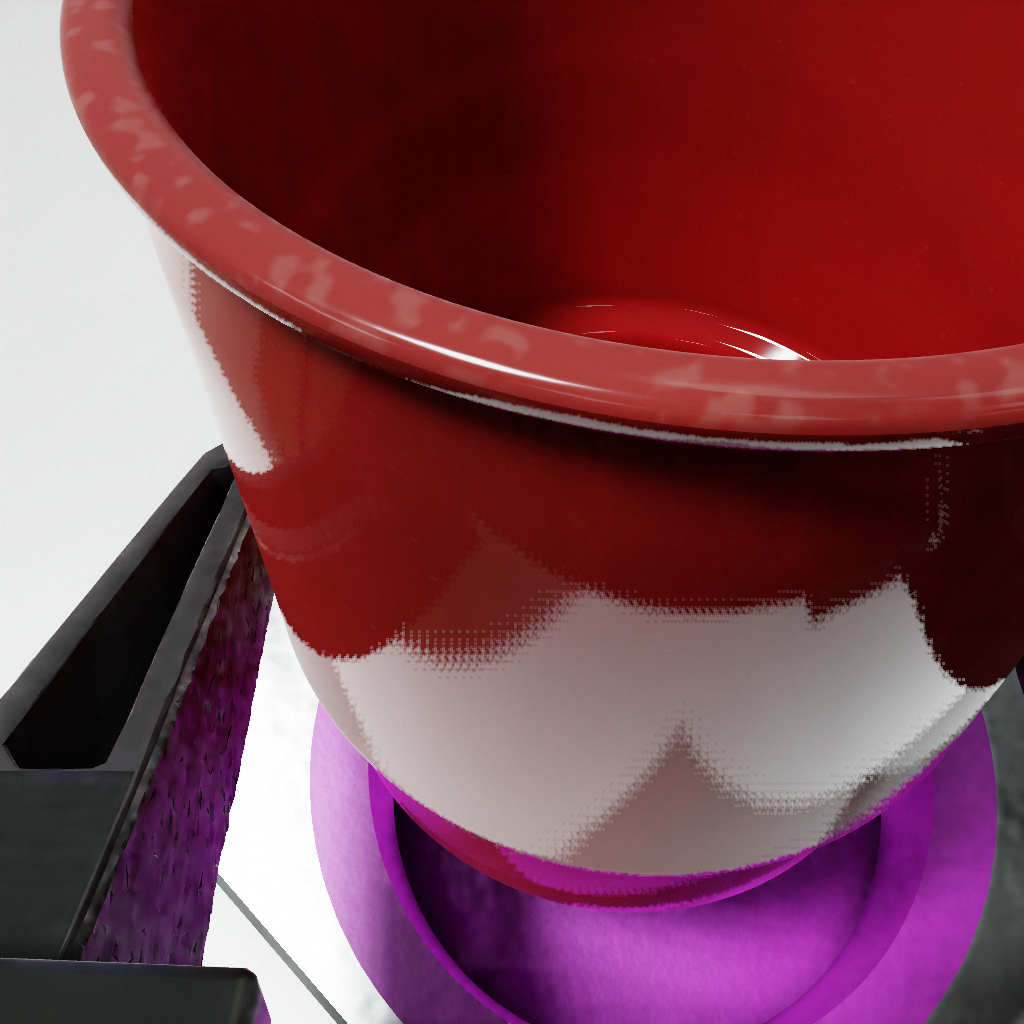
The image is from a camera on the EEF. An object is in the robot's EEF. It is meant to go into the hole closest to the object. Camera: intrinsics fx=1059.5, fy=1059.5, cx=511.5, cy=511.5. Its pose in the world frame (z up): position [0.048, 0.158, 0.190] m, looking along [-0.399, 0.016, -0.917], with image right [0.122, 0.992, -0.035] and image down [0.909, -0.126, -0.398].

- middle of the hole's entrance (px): x=647, y=752
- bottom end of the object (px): x=614, y=643
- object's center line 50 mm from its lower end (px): x=657, y=366
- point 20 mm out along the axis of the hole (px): x=660, y=721
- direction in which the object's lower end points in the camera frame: [0.00, 0.60, 0.80]
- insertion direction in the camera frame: [0.04, 0.40, 0.92]
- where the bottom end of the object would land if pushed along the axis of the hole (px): x=608, y=673
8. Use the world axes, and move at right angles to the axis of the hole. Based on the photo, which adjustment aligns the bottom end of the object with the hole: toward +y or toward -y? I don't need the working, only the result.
+y
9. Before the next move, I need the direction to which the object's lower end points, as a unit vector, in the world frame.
[0.23, -0.06, -0.97]
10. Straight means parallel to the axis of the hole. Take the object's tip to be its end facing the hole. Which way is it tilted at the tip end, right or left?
left
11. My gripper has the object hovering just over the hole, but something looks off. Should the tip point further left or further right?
Further right.
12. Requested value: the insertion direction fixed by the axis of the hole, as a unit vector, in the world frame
[0.00, 0.00, -1.00]
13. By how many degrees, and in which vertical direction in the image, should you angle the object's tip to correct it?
13.7° up
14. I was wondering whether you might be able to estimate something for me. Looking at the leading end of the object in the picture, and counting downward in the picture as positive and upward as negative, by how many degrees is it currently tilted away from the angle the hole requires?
+13.7°
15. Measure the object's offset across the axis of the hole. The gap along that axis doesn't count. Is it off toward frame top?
Yes
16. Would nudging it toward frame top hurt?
Yes
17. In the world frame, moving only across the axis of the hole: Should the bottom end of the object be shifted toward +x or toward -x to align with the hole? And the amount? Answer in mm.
+x, 12 mm
